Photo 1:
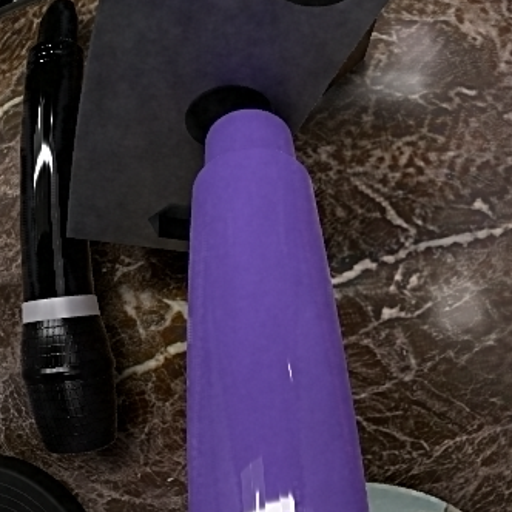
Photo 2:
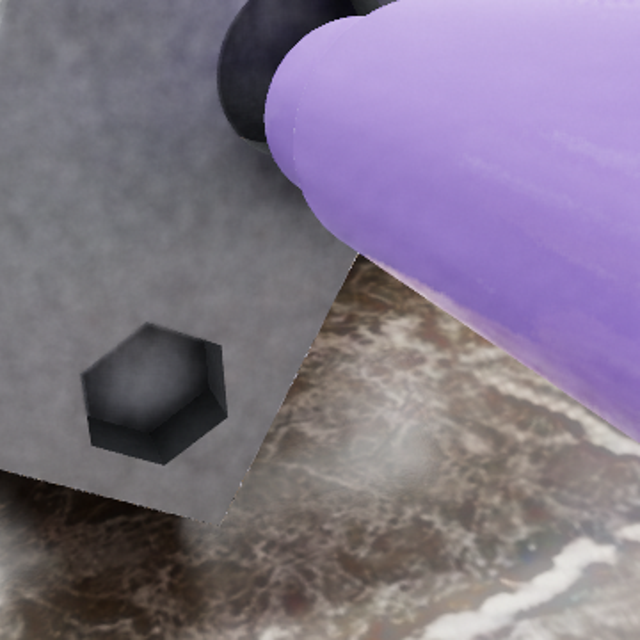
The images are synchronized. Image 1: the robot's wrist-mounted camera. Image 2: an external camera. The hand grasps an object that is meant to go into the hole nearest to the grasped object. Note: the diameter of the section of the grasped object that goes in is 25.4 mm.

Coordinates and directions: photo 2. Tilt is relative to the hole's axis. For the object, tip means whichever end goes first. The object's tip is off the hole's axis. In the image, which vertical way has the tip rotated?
Down

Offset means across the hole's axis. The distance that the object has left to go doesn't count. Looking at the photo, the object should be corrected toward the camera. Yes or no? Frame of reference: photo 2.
Yes

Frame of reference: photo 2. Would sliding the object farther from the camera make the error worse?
Yes

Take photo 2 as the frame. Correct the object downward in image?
No

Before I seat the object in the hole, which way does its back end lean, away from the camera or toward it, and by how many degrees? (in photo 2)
Toward the camera, by 3 degrees.

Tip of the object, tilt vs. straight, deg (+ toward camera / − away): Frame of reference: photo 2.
-3°
